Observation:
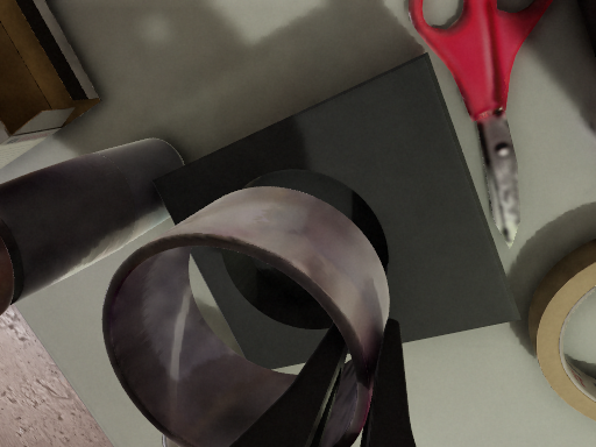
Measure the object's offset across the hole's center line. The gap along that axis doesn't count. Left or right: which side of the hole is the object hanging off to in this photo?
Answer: right
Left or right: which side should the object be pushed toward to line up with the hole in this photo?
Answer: left
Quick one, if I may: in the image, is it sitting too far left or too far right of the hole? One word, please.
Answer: right
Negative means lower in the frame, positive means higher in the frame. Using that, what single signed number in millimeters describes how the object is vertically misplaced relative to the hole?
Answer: +6 mm
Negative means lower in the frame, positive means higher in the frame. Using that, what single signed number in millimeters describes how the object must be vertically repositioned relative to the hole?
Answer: -6 mm
